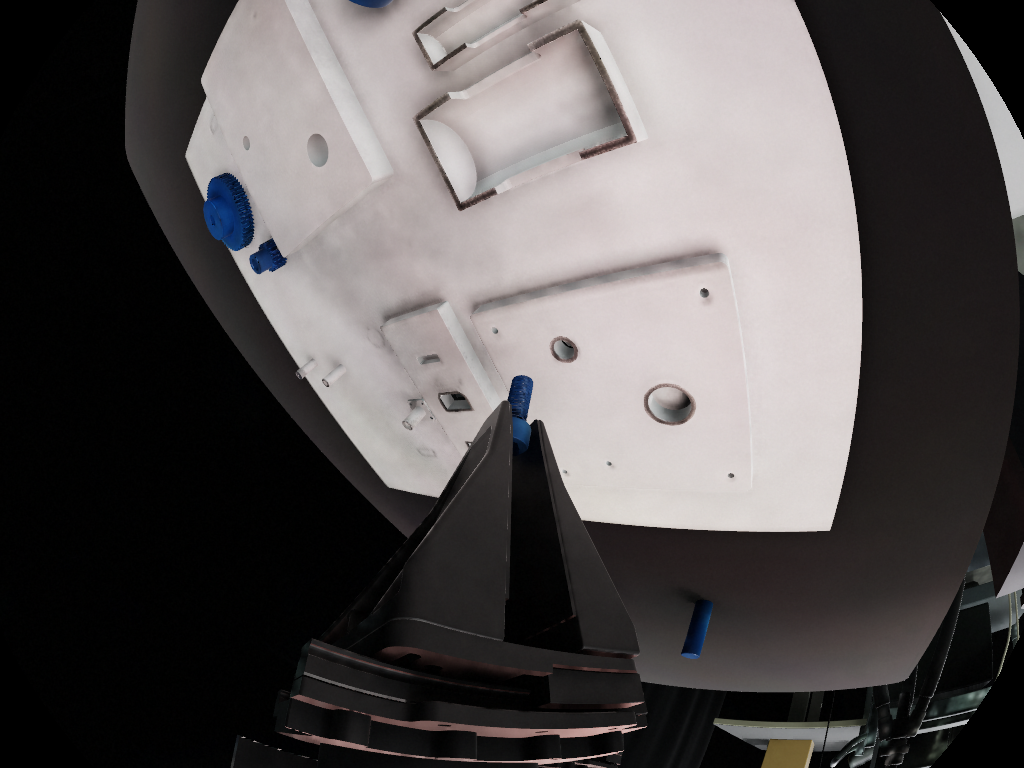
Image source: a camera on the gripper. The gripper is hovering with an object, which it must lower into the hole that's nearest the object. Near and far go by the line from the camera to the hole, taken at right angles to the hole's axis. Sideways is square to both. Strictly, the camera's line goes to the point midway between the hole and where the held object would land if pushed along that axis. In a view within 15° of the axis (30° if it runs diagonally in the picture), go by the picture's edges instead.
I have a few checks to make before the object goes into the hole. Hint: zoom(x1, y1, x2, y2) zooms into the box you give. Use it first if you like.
zoom(420, 290, 570, 440)
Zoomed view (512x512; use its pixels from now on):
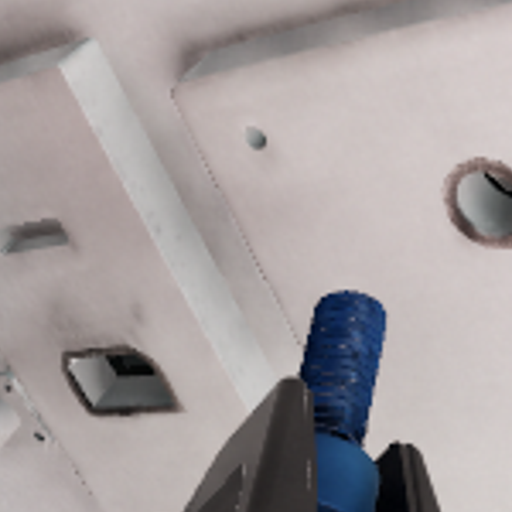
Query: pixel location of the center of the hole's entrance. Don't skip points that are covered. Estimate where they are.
(490,204)
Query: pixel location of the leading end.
(351,314)
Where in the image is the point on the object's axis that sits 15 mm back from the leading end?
(326,426)
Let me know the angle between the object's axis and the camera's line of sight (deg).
50.1 degrees
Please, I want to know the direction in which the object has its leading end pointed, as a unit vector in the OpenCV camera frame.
[0.18, -0.75, 0.63]
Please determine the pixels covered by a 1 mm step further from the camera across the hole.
6.4
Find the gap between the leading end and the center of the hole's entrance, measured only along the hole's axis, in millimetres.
26.4 mm
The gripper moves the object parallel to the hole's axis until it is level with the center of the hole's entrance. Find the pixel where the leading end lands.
(445,187)
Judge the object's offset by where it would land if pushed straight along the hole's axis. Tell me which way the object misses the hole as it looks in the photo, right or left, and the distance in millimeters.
Left, 5.7 millimeters
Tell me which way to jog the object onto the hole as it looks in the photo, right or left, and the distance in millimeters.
Right, 5.7 millimeters
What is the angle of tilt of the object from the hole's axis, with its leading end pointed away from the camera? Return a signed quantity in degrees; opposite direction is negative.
-1.0
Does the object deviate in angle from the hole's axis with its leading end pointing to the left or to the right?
left
